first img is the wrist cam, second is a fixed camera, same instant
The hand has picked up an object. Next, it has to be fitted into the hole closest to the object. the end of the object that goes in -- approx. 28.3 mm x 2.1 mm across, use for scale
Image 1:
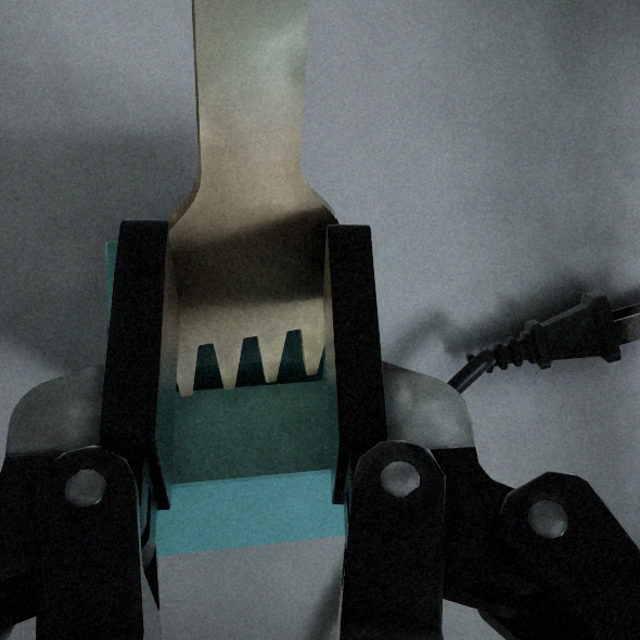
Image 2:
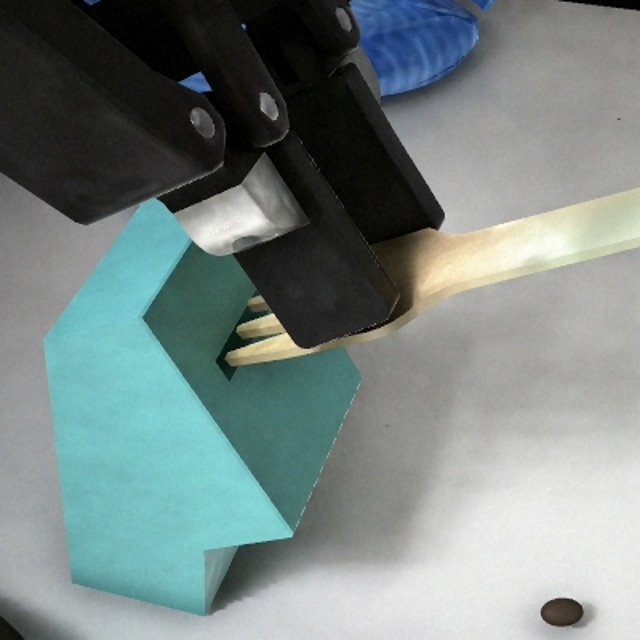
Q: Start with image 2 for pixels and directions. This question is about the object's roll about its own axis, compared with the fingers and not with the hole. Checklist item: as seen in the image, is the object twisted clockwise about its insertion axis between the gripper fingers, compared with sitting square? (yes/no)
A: No

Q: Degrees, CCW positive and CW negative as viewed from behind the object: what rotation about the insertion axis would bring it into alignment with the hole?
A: -6.6°

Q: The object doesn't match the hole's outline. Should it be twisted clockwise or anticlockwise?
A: clockwise

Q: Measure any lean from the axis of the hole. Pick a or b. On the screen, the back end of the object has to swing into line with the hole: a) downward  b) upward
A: a

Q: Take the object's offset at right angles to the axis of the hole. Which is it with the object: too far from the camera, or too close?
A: Too close to the camera, 2.2 mm.

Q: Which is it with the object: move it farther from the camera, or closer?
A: Move it farther from the camera, 2.2 mm.

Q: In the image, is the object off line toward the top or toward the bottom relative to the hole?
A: Toward the top

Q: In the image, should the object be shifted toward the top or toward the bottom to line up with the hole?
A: Toward the bottom

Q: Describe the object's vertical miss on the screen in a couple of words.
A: Too far up
